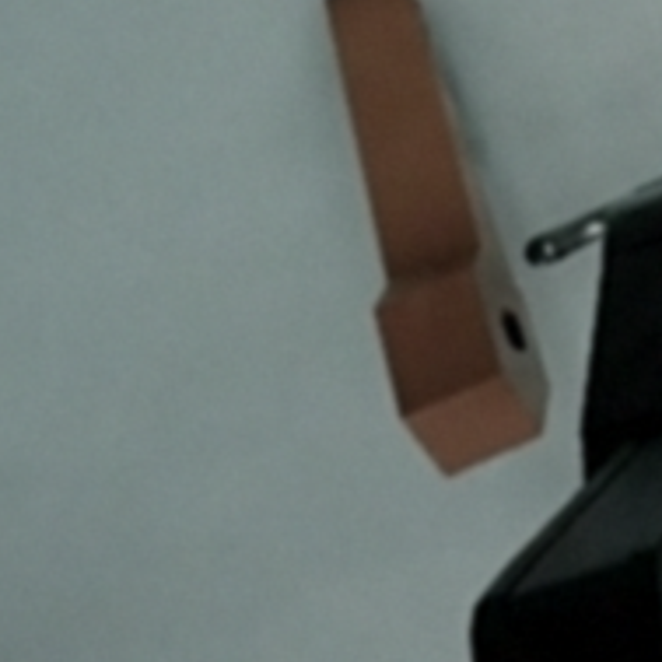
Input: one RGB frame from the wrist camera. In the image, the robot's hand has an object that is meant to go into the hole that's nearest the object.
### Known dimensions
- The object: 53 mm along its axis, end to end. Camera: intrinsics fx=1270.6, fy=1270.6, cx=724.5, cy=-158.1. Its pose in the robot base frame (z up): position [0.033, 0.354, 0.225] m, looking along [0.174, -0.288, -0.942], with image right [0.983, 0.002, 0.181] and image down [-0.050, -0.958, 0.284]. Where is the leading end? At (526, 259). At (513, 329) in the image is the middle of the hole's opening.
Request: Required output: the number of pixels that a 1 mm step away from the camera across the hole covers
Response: 1.5
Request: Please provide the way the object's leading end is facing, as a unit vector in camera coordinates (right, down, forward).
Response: [-0.90, 0.44, -0.07]
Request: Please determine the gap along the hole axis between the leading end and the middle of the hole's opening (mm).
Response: 5 mm
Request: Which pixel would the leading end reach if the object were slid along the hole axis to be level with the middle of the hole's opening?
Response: (496, 272)
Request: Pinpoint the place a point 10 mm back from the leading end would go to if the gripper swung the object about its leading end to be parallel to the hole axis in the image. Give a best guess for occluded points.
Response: (583, 234)
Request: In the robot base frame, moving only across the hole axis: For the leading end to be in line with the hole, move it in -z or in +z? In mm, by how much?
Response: +z, 7 mm
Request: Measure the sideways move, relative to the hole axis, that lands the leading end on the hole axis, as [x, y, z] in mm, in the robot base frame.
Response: [2.3, -6.0, 6.9]
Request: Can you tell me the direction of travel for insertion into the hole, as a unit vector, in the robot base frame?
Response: [-0.94, -0.35, 0.00]
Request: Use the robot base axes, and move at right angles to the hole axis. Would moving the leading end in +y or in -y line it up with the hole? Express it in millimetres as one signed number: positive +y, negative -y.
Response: -6
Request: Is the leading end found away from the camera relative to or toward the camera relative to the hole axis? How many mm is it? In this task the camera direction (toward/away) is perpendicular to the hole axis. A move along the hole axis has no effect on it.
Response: Hard to tell from this view: somewhere between 2 mm toward and 8 mm away. A closer look or another angle would help.
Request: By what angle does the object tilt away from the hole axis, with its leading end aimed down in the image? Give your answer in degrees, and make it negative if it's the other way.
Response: 3
